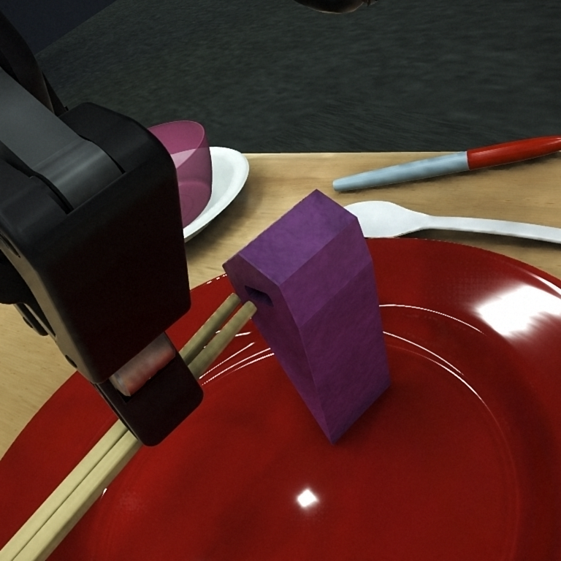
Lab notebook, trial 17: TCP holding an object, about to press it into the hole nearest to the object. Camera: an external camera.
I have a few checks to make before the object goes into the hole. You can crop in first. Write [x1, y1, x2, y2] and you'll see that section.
[170, 260, 310, 400]
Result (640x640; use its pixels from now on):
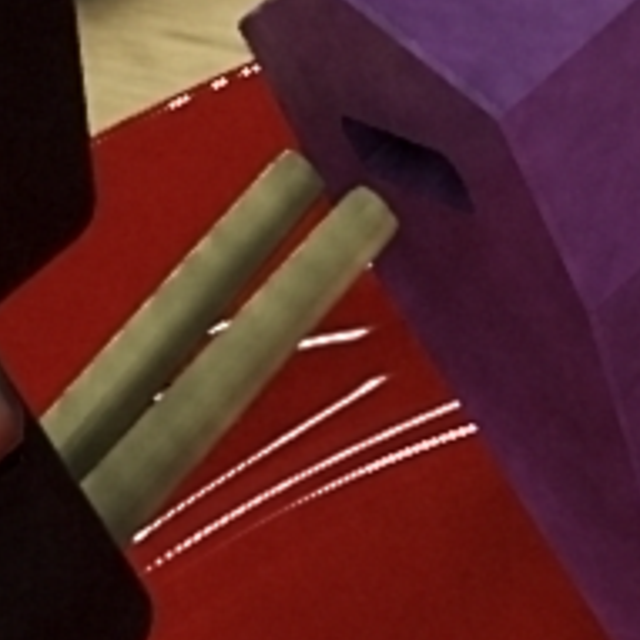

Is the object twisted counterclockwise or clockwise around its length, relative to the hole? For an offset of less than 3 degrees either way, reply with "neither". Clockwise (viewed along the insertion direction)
clockwise

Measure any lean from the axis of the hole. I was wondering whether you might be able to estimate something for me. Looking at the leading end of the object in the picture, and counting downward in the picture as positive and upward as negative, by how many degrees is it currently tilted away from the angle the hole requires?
-8°

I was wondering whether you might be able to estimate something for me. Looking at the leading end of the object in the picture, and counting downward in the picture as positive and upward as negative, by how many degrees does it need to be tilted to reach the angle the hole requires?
+8°

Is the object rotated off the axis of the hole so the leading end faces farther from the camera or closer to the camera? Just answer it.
closer

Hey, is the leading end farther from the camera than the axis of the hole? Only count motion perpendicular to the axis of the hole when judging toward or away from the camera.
yes

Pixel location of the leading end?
(342, 187)

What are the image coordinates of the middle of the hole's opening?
(406, 164)

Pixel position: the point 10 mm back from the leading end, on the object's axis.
(248, 294)

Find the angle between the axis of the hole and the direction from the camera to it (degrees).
68

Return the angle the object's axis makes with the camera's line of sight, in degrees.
76

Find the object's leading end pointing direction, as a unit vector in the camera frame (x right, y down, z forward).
[0.62, -0.72, 0.30]

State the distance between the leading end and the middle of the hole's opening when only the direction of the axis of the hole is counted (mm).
4.2

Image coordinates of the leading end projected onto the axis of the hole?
(364, 201)

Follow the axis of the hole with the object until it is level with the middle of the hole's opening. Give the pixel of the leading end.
(384, 150)
